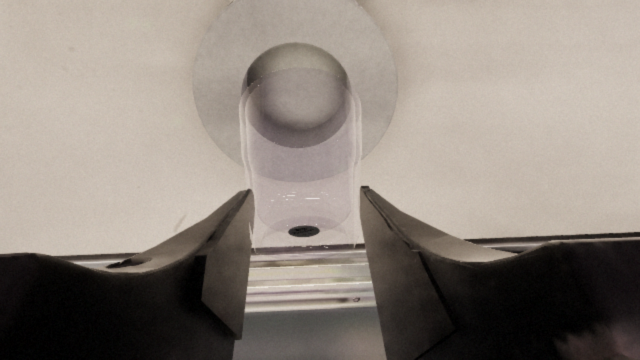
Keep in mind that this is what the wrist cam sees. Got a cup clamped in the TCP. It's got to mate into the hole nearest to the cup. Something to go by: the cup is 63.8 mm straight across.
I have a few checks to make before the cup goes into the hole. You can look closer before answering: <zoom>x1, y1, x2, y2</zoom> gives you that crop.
<zoom>160, 0, 490, 330</zoom>
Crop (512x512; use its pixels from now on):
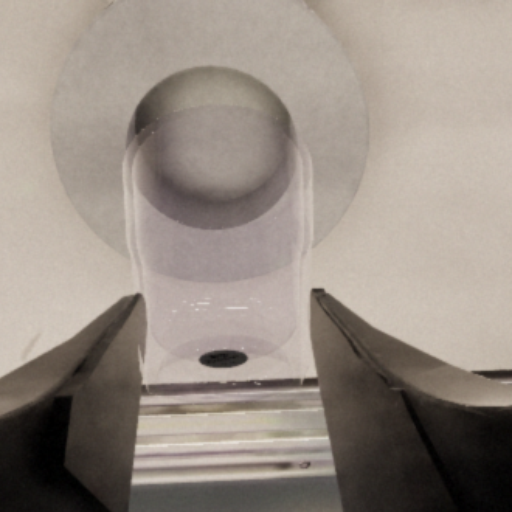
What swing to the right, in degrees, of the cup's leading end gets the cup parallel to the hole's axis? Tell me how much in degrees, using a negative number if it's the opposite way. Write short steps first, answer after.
Leading end at (218, 177)
50 mm back along its center line: (223, 308)
If it were straight, that would be at (219, 256)
The difference has a component of 4.5 px to the right
At about 3.59 px/mm, that's 4.5 / 3.59 = 1.3 mm
Its back end leans asin(1.3 / 50) = 1° that way, so its leading end points to the left
Answer: 1
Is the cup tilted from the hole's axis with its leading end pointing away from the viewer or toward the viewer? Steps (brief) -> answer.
Leading end at (218, 177)
50 mm back along its center line: (223, 308)
If it were straight, that would be at (219, 256)
The difference has a component of 60.8 px away from the viewer
At about 2.91 px/mm, that's 60.8 / 2.91 = 20.9 mm
Its back end leans asin(20.9 / 50) = 25° that way, so its leading end points toward the viewer
Answer: toward
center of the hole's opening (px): (212, 155)
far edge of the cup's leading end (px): (217, 231)
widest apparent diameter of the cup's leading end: 189 px
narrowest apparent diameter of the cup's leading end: 127 px
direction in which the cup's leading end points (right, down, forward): [-0.06, -0.86, 0.50]
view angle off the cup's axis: 49°
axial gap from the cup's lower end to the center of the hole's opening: 23.7 mm
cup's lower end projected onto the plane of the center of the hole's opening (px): (218, 151)
